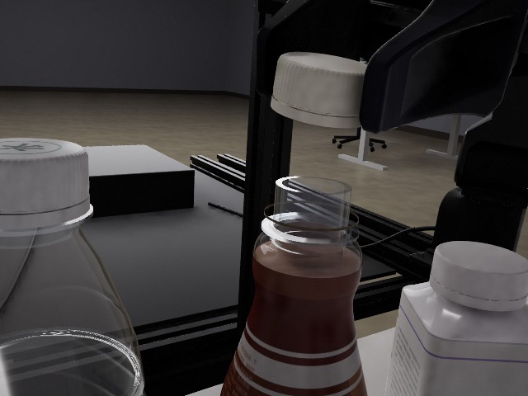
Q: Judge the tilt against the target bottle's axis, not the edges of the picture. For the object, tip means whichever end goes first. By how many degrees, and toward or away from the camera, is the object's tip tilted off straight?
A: 8.7 degrees, away from the camera.

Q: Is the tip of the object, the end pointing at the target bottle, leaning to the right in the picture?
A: No
